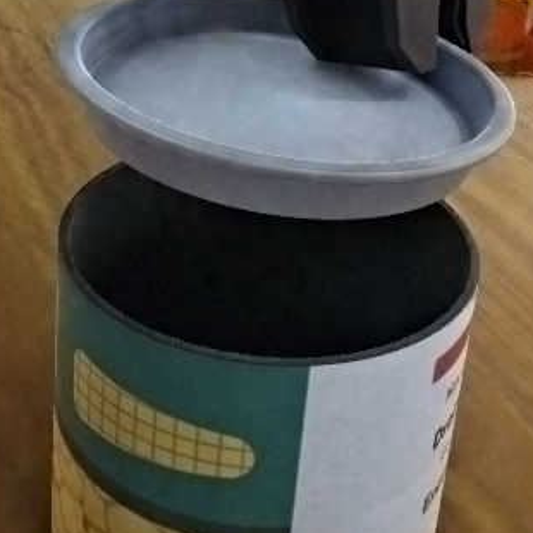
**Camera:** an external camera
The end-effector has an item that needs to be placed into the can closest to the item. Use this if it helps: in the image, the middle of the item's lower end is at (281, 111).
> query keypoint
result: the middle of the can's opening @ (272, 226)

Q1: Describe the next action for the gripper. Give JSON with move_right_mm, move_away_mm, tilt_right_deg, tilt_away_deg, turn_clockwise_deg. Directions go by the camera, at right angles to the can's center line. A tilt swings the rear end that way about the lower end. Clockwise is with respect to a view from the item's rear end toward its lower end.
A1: {"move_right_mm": 0.4, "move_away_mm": 0.1, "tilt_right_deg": -4, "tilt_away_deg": 2, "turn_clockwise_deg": 0}
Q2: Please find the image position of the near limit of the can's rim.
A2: (260, 357)
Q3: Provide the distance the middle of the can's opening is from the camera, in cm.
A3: 14.2 cm
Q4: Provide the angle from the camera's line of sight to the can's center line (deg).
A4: 60°
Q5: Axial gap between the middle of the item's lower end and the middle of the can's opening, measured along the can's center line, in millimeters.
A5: 19.6 mm
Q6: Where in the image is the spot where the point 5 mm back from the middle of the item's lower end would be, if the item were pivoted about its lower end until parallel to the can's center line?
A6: (284, 80)
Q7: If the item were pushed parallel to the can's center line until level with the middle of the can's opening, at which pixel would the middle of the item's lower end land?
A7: (269, 226)
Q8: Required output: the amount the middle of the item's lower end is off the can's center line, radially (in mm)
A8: 0.4 mm
